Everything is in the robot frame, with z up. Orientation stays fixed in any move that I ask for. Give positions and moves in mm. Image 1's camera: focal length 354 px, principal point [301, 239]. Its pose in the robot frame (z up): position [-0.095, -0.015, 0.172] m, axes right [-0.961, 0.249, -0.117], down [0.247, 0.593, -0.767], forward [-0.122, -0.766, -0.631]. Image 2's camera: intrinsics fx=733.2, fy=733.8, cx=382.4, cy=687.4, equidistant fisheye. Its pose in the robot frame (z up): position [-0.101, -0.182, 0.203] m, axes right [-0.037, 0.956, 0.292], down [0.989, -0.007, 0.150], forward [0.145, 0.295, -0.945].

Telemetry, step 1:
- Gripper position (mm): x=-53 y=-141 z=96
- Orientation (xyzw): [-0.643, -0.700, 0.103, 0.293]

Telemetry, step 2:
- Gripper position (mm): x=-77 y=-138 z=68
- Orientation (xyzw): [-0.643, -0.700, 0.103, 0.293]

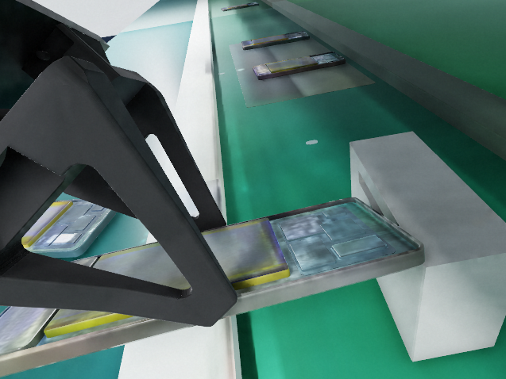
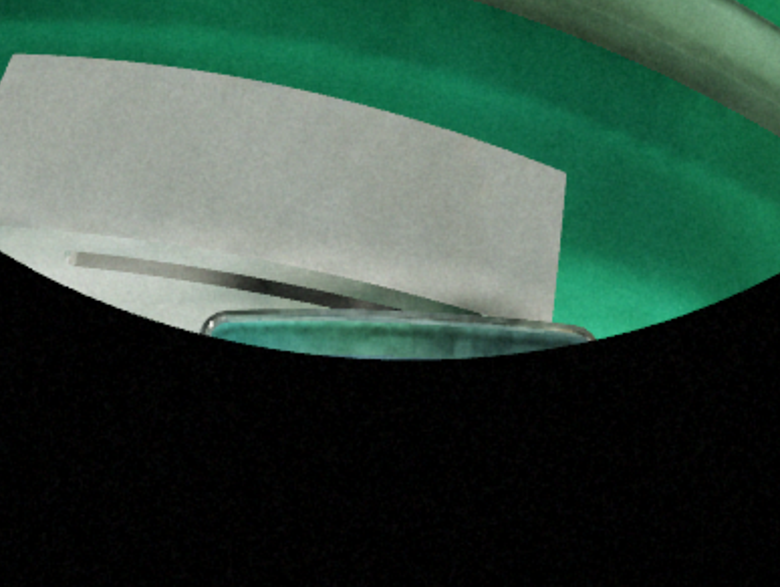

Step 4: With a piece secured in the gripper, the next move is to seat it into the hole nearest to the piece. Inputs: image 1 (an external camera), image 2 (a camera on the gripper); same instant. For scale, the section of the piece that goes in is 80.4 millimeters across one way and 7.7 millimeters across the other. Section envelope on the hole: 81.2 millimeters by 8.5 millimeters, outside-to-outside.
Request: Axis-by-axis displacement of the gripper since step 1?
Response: x=-24 y=3 z=-28
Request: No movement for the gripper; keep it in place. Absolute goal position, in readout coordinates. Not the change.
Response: x=-77 y=-138 z=68
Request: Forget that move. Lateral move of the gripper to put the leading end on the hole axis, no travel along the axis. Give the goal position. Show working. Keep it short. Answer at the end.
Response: Now at x=-77 y=-138 z=68
Move by x=-3 y=-29 z=-14
x: -77 - 3 = -80
y: -138 - 29 = -167
z: 68 - 14 = 54
So: x=-80 y=-167 z=54
